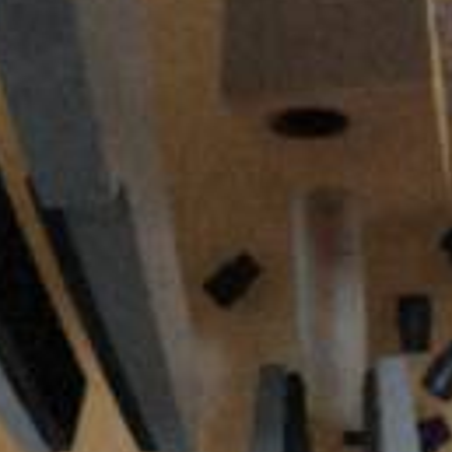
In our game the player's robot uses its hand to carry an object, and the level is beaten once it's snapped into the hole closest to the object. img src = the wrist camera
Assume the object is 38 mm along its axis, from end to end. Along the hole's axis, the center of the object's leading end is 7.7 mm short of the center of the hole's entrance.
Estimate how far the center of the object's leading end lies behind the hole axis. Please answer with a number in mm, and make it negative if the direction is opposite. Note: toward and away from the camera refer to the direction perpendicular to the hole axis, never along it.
11

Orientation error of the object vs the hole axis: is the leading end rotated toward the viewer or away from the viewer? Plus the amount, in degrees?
Toward, 1°

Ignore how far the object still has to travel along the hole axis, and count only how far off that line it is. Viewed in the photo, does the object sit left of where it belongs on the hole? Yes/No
No

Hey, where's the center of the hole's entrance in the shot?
(308, 124)

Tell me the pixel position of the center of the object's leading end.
(326, 192)

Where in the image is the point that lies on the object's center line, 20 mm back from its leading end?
(331, 315)

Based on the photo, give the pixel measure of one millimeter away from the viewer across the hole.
2.5

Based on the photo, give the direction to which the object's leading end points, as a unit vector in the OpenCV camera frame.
[-0.04, -0.96, 0.29]

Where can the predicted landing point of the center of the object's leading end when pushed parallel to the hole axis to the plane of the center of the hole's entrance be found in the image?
(325, 148)
